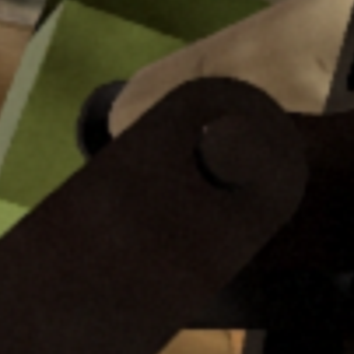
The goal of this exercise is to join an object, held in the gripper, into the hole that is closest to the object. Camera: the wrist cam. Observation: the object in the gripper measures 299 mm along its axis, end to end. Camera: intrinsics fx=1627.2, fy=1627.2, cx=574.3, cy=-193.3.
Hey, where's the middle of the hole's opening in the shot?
(138, 133)
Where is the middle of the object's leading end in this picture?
(149, 122)
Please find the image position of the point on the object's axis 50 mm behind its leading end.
(223, 93)
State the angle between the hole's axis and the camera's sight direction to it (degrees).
19 deg
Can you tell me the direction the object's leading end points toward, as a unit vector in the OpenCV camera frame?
[-0.47, 0.26, 0.84]
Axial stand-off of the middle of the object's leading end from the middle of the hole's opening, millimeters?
14.8 mm
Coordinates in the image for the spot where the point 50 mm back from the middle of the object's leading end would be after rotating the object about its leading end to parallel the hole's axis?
(227, 59)
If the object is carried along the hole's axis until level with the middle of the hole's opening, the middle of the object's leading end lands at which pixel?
(129, 138)
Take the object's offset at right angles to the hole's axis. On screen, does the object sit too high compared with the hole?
No
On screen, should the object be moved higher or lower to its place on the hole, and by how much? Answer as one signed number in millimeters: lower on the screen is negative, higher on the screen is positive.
+1.2 mm
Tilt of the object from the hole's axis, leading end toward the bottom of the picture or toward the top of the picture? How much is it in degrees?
Up, 7 deg
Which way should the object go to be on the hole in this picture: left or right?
right
